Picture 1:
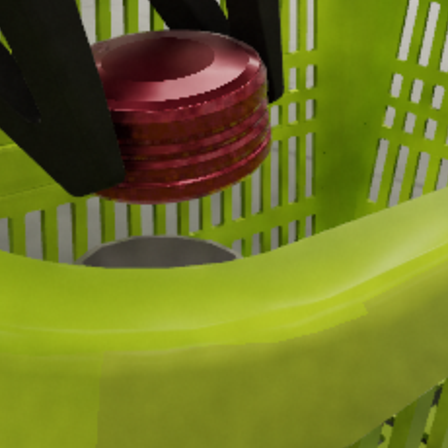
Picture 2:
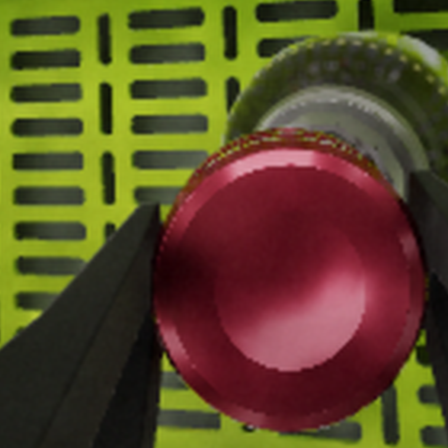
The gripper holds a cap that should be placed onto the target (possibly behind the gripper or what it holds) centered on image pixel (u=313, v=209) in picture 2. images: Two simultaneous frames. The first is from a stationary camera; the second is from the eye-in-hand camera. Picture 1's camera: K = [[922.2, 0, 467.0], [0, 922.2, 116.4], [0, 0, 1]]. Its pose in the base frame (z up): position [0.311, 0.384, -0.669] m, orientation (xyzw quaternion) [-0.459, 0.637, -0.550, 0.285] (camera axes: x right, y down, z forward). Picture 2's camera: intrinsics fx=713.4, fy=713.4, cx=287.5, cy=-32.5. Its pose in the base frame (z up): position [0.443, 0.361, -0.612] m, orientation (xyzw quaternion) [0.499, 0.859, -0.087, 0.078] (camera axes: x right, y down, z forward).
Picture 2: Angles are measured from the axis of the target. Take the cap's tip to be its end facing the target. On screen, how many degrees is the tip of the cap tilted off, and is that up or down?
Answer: 3°, down
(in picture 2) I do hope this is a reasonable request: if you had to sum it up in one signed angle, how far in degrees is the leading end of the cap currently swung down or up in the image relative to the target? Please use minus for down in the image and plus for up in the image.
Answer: -3°
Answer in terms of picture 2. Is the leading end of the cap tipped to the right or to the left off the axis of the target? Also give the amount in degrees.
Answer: left, 15 degrees
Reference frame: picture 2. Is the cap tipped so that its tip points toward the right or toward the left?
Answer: Its tip points toward the left.
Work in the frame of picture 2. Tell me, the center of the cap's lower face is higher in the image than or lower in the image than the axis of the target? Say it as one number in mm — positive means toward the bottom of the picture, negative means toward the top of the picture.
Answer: 0.4
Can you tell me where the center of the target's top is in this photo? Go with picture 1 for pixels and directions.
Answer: (164, 265)
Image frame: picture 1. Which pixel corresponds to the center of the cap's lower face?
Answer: (170, 153)
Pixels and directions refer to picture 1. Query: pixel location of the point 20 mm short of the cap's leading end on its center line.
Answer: (158, 59)
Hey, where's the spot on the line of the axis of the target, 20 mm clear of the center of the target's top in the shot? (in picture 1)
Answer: (170, 170)
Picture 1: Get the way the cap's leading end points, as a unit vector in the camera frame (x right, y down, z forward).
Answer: [-0.03, 0.89, 0.46]
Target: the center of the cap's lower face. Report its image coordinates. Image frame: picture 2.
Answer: (286, 249)
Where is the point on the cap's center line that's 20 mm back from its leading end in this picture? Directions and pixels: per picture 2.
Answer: (291, 290)
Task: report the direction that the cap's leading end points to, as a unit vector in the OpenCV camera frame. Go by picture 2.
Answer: [-0.04, 0.12, 0.99]
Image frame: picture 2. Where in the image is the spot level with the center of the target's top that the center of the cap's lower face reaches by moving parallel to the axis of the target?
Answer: (313, 211)
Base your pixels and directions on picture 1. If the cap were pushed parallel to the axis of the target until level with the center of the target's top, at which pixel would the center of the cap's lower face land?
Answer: (163, 264)
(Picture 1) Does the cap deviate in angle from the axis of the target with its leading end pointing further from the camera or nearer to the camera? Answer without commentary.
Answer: further
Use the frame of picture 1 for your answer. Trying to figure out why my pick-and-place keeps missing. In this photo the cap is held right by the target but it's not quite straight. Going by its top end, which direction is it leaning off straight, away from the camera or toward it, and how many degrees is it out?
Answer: Toward the camera, 12°
